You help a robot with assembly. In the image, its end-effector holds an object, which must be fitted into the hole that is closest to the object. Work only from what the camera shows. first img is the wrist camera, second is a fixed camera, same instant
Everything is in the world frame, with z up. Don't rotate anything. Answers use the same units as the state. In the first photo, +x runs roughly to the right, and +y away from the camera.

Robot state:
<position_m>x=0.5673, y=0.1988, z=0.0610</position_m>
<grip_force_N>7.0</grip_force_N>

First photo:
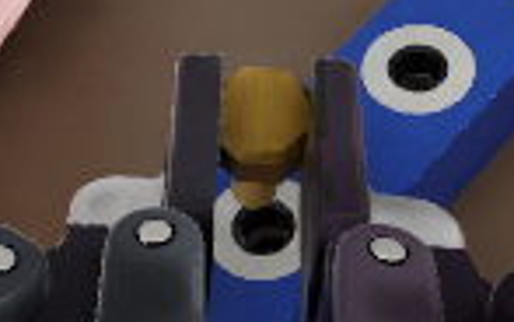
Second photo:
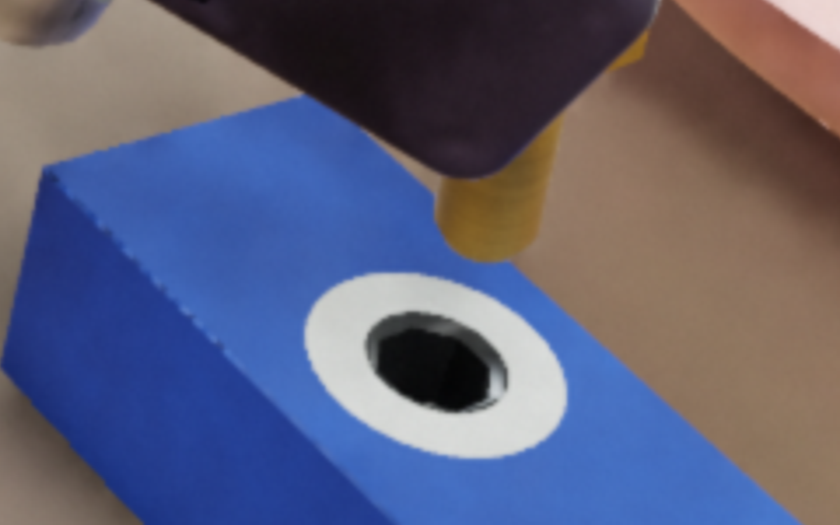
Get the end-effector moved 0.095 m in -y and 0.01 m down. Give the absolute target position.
x=0.5673, y=0.1038, z=0.0510
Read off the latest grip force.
7.0 N
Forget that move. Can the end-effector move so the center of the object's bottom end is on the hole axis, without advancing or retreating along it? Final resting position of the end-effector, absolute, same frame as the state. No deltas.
x=0.5676, y=0.1989, z=0.0610
